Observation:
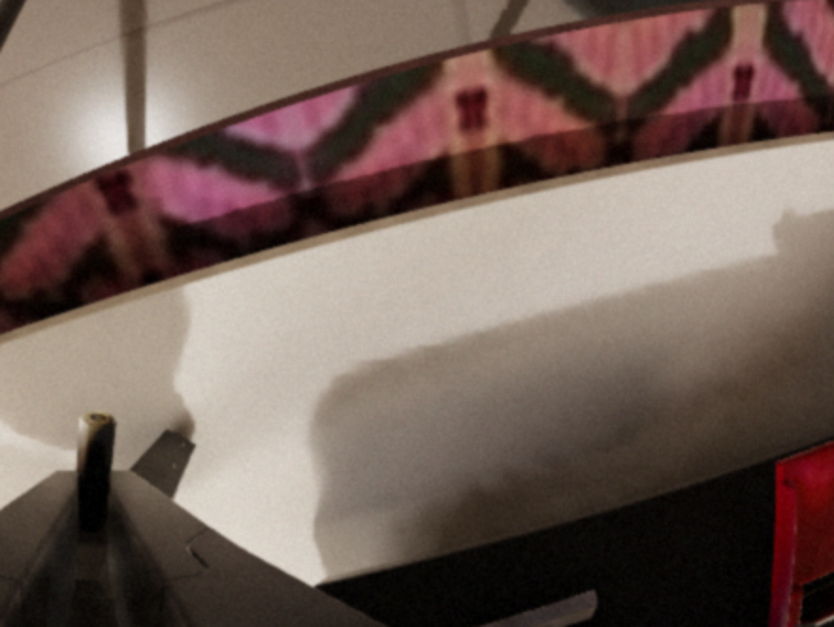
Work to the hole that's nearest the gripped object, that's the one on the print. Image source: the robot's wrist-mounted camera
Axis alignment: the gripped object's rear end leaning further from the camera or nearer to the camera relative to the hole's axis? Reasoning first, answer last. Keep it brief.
If it were straight, the gripped object would be seen about 33° from end-on
It's seen about 54° from end-on
Its rear end leans 54 - 33 = 21° further from the camera, so its leading end points nearer to the camera
Answer: Further

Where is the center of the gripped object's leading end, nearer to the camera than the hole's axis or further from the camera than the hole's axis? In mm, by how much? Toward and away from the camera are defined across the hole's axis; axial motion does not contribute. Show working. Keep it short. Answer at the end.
Leading end at [89, 525], hole at [92, 569]
Gap along the axis ≈ 6.0 mm
Pushed straight in, it lands at [85, 541]
Its miss has a component of 25.5 px further from the camera
Scale that way ≈ 4.39 px/mm
Offset = 25.5 / 4.39 = 5.8 mm
Answer: Further, 5.8 mm

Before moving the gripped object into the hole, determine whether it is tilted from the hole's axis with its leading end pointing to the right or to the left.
Right

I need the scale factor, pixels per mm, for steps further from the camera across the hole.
4.5

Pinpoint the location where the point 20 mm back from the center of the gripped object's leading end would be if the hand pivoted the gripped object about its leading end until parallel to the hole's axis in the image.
[104, 461]

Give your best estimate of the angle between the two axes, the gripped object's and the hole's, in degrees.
21 deg
